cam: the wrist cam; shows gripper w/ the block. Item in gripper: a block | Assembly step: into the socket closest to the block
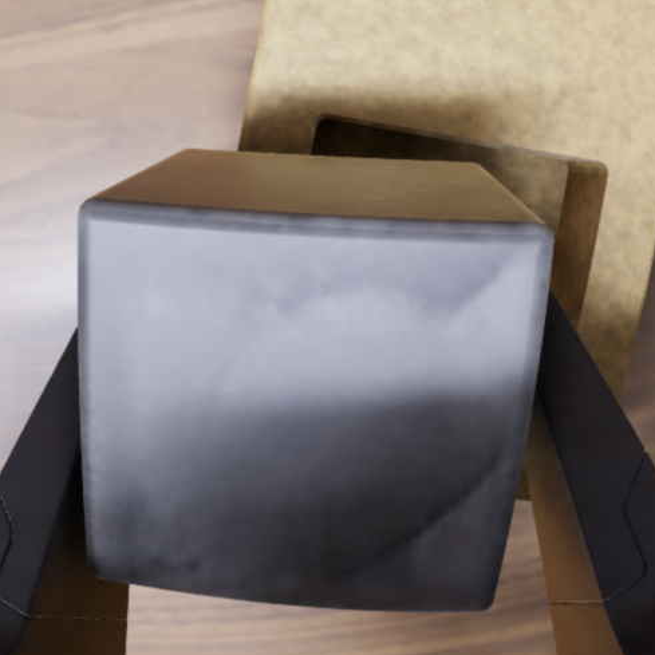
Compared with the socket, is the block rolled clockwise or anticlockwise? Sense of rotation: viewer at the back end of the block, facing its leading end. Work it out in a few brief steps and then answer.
Across its leading end, its midline runs from [176, 289] to [469, 307]
Matched to the socket, that would run from [178, 271] to [466, 325]
So it's rolled about 8° anticlockwise
So: anticlockwise
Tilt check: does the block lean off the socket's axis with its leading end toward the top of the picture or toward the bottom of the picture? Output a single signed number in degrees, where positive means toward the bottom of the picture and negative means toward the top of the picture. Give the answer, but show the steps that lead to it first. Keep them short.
Leading end at [322, 301]
50 mm back along its center line: [301, 427]
If it were straight, that would be at [313, 383]
The difference has a component of 45.3 px toward the bottom of the picture
At about 7.76 px/mm, that's 45.3 / 7.76 = 5.8 mm
Its back end leans asin(5.8 / 50) = 7° that way, so its leading end points toward the top of the picture
So: -7
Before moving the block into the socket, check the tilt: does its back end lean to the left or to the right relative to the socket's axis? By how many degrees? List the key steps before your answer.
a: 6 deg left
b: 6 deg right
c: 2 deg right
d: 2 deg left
Leading end at [322, 301]
50 mm back along its center line: [301, 427]
If it were straight, that would be at [313, 383]
The difference has a component of 12.4 px to the left
At about 8.48 px/mm, that's 12.4 / 8.48 = 1.5 mm
Its back end leans asin(1.5 / 50) = 2° that way, so its leading end points to the right
So: d
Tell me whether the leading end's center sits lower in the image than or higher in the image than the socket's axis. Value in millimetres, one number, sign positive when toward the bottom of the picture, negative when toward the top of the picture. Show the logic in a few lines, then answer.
Leading end at [322, 301], socket at [437, 290]
Gap along the axis ≈ 3.7 mm
Pushed straight in, it lands at [322, 297]
Its miss has a component of 5.9 px toward the bottom of the picture
Scale that way ≈ 5.24 px/mm
Offset = 5.9 / 5.24 = 1.1 mm
So: +1.1
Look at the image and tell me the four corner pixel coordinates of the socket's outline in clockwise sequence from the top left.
[314, 111], [610, 162], [546, 449], [256, 405]
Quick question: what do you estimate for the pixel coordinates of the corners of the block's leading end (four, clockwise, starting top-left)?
[180, 147], [482, 162], [453, 437], [174, 417]
